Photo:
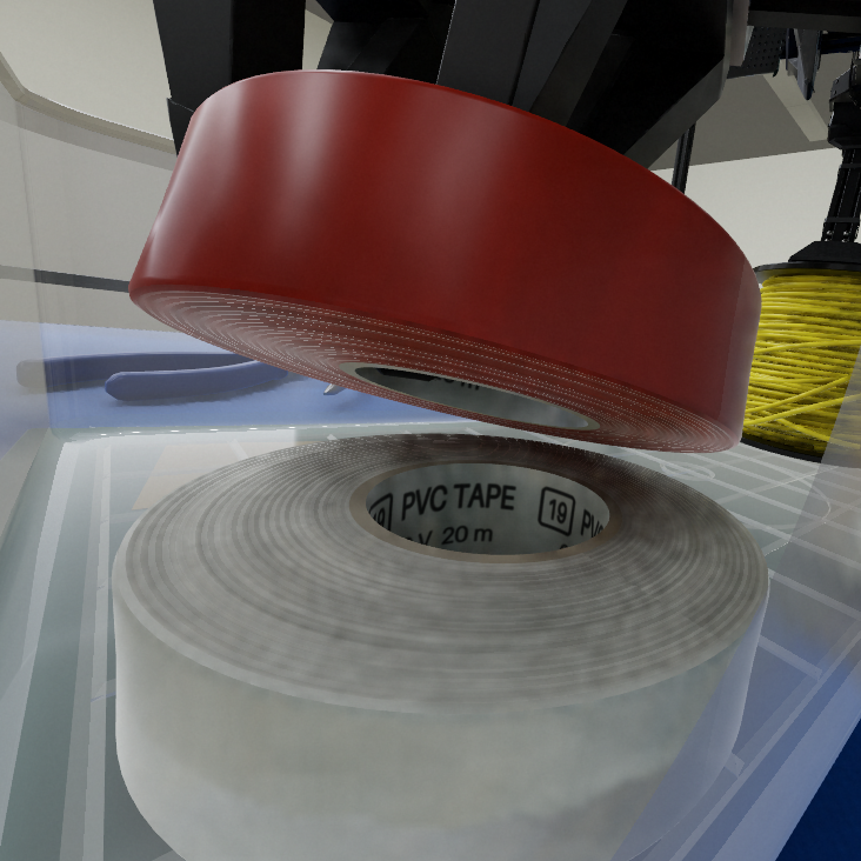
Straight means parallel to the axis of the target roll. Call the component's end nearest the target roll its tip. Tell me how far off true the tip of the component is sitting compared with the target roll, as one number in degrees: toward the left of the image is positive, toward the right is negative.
7°

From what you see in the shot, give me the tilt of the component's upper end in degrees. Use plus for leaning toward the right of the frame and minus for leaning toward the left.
7°

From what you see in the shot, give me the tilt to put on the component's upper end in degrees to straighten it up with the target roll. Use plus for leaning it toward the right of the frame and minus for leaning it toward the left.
-7°

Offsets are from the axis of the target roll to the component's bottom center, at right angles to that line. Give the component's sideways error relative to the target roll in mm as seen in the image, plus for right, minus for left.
-3.7 mm

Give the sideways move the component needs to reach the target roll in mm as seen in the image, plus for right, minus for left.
+3.7 mm

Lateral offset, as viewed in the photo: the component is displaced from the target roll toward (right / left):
Left

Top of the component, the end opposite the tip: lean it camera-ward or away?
Camera-ward

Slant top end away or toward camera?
toward

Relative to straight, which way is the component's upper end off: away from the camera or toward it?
Its upper end is off away from the camera.

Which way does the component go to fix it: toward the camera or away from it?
Toward the camera, 5.0 mm.

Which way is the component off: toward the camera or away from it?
Away from the camera, 5.0 mm.

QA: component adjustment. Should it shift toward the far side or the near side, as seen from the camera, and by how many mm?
Near side, 5.0 mm
